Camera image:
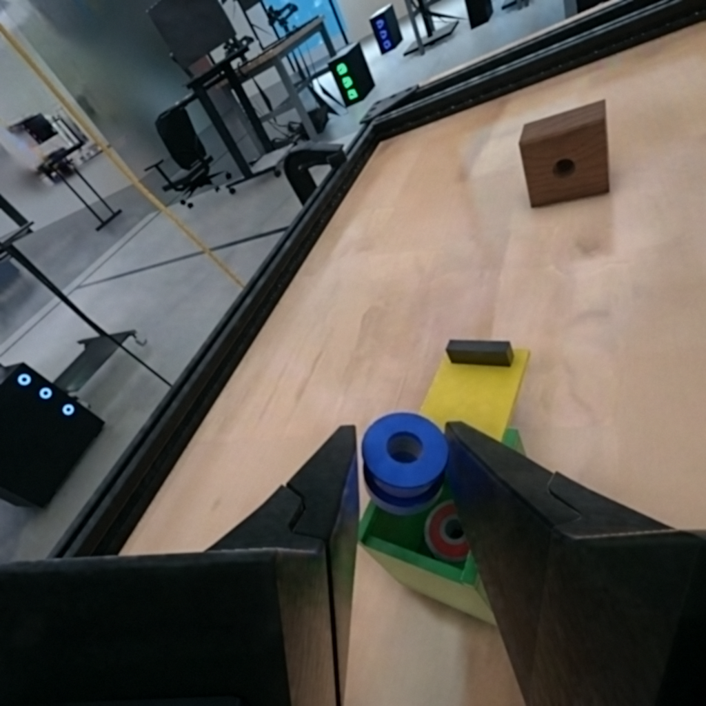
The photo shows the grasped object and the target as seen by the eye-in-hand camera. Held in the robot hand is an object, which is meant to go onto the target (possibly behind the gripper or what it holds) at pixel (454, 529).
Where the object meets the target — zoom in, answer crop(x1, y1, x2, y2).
crop(320, 440, 500, 620)
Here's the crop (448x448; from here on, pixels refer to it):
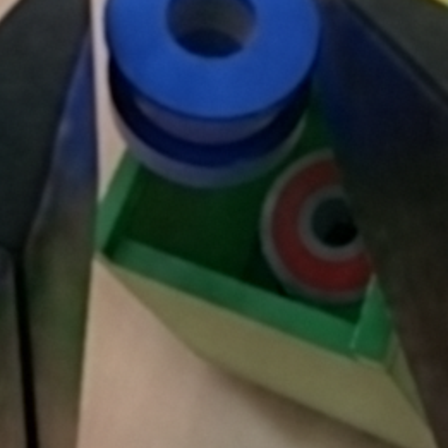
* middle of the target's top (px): [335, 221]
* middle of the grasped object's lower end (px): [206, 91]
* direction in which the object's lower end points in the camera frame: [0.05, 0.69, 0.72]
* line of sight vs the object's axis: 28°
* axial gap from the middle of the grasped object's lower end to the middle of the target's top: 32.2 mm
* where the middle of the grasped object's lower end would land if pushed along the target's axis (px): [301, 226]
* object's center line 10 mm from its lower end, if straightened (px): [168, 39]
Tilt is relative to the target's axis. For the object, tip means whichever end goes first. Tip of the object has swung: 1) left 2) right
1
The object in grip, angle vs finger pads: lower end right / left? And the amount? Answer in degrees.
right, 1°
